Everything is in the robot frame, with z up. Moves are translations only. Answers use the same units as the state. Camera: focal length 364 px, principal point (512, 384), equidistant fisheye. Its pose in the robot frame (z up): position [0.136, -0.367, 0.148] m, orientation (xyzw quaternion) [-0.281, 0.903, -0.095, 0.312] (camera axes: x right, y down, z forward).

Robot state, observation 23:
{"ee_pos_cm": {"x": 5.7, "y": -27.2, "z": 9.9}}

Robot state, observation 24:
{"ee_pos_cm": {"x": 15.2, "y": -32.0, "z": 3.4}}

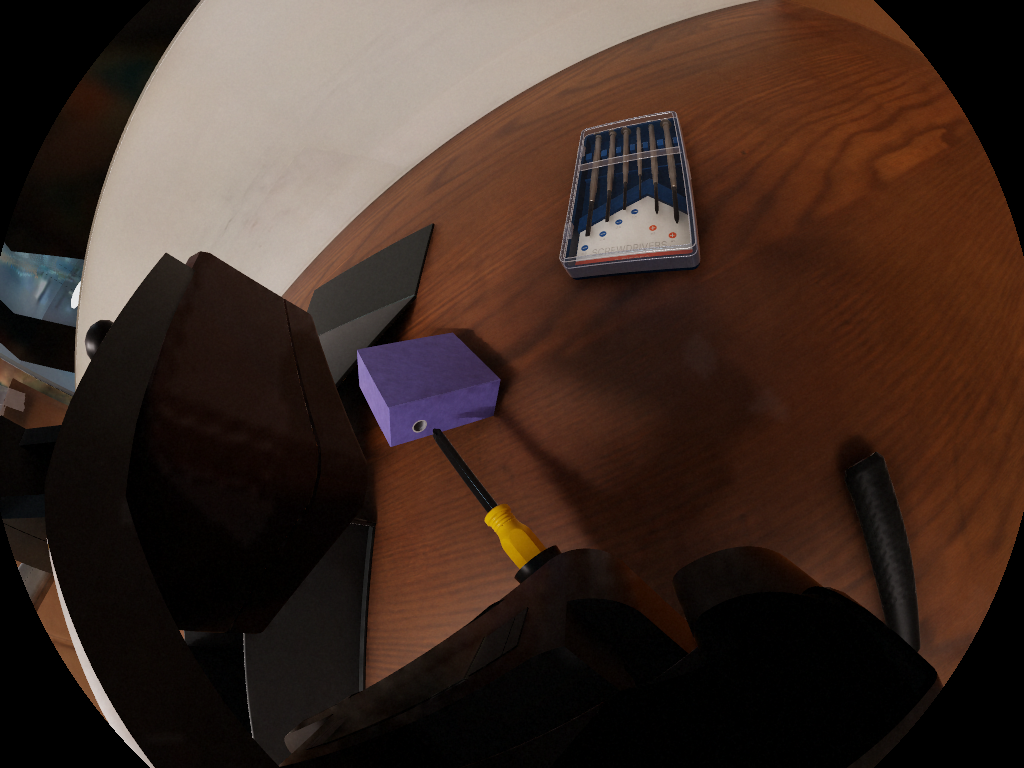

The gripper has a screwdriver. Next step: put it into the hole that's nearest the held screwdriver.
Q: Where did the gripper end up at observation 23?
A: {"x": 5.7, "y": -27.2, "z": 9.9}
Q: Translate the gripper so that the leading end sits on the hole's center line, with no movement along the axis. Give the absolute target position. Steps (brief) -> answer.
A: Now at {"x": 15.2, "y": -32.0, "z": 3.4}
Move by {"x": 0.1, "y": 0.5, "z": -0.1}
x: 15.2 + 0.1 = 15.3
y: -32.0 + 0.5 = -31.5
z: 3.4 - 0.1 = 3.3
Final answer: {"x": 15.3, "y": -31.5, "z": 3.3}
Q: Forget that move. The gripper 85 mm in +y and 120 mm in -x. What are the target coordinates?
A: {"x": 3.2, "y": -23.5, "z": 3.4}
